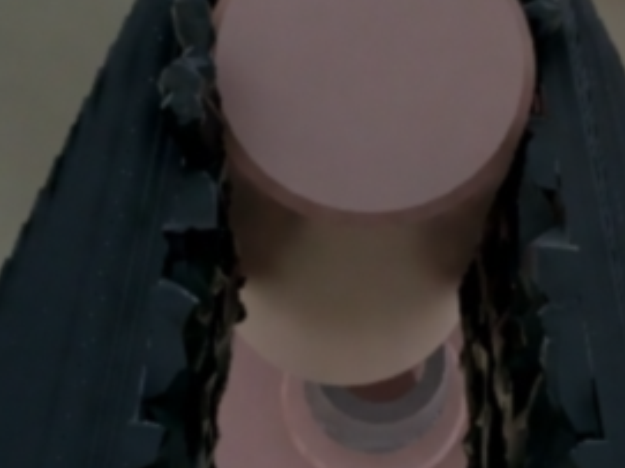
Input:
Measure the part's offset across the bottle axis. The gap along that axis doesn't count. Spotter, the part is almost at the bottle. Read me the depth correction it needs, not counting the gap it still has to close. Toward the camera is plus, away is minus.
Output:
+1.2 mm
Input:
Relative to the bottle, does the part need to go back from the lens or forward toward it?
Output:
Forward toward the lens, 1.2 mm.
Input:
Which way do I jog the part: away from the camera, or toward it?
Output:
toward
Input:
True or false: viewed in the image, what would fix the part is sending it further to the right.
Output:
True
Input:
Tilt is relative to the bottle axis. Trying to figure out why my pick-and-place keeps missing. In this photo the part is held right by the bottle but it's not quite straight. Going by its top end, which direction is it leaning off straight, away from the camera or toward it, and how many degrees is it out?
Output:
Toward the camera, 6°
